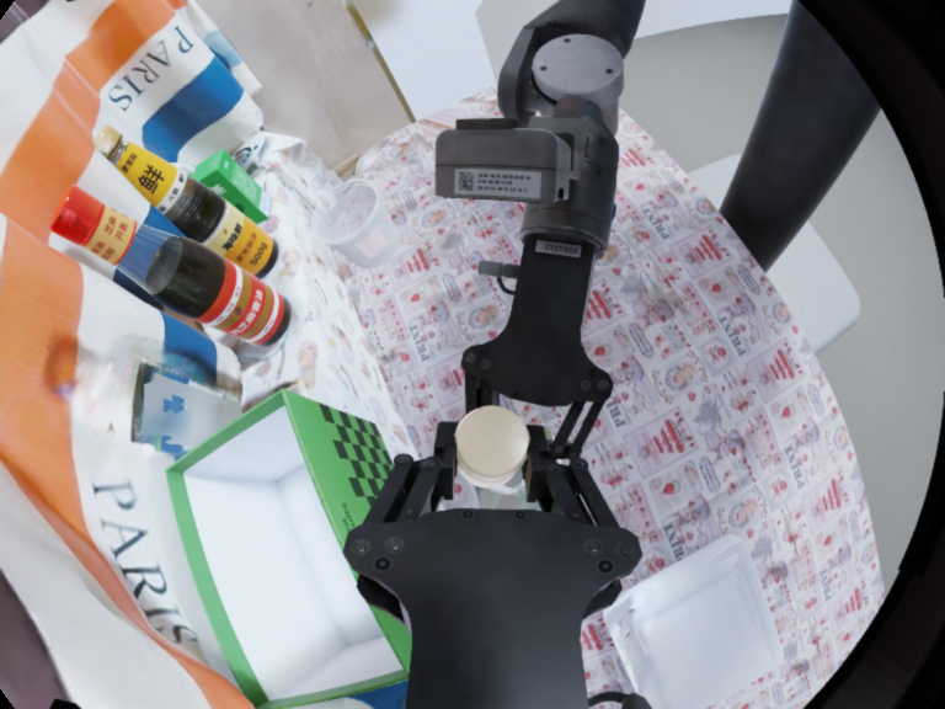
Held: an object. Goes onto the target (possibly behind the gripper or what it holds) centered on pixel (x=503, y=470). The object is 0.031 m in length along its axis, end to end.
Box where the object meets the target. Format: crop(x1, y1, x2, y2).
crop(420, 390, 550, 520)
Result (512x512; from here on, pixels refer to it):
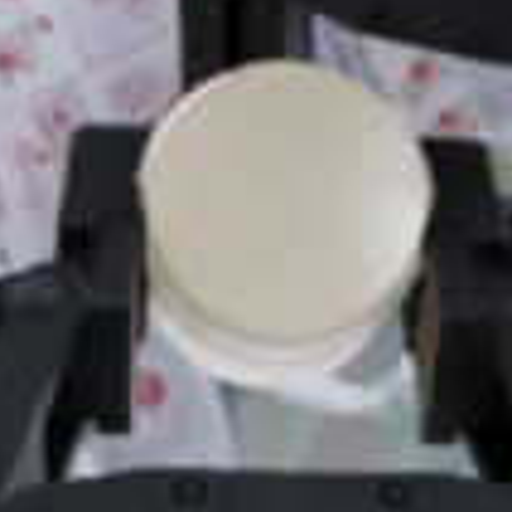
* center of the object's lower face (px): [269, 263]

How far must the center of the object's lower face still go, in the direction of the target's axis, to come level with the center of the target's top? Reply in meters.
Can't tell exactly when looking along the axis: about 0.008 to 0.029 m. A side view would help.
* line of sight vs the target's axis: 10°
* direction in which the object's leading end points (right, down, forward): [-0.02, 0.45, 0.89]
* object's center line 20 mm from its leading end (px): [280, 223]

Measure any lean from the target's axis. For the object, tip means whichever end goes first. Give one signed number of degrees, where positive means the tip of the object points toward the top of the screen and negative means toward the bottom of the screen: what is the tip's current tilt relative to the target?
-11

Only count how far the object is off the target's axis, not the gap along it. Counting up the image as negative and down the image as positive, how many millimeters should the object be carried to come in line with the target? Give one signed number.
+7 mm
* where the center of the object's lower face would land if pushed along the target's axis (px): [292, 266]

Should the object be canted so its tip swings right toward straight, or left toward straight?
Right

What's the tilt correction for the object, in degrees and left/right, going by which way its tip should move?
15° right
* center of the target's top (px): [330, 319]
